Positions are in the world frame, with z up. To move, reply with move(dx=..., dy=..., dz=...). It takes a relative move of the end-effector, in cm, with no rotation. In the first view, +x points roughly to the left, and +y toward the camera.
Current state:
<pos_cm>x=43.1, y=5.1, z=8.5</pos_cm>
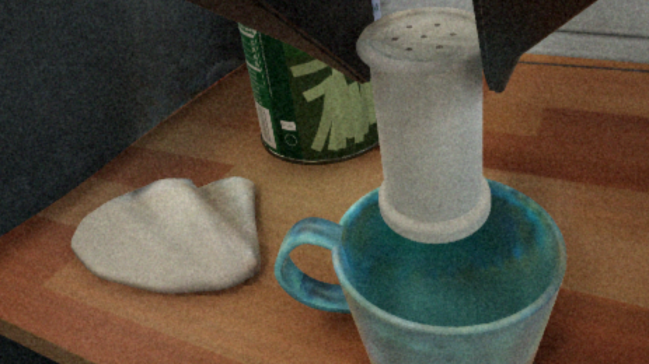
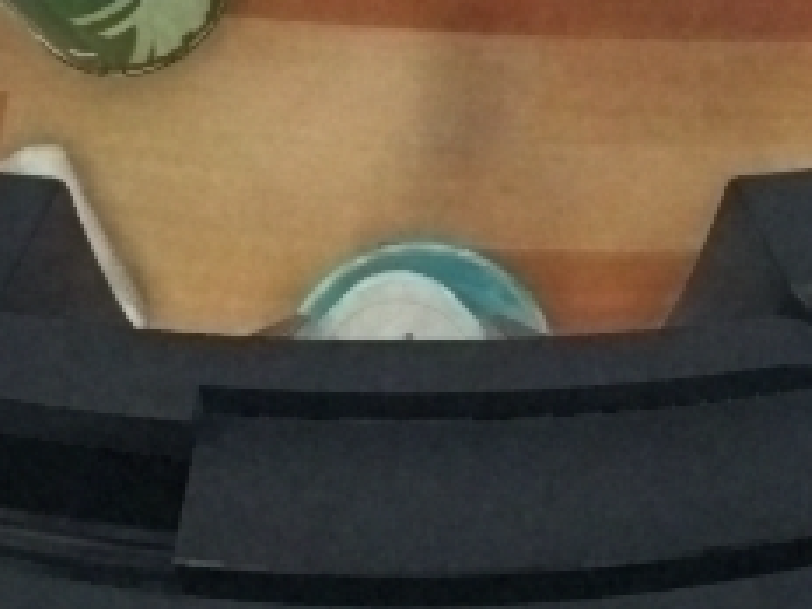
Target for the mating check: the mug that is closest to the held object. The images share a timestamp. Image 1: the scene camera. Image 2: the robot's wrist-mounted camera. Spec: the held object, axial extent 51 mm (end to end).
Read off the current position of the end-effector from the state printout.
x=43.1, y=5.1, z=8.5
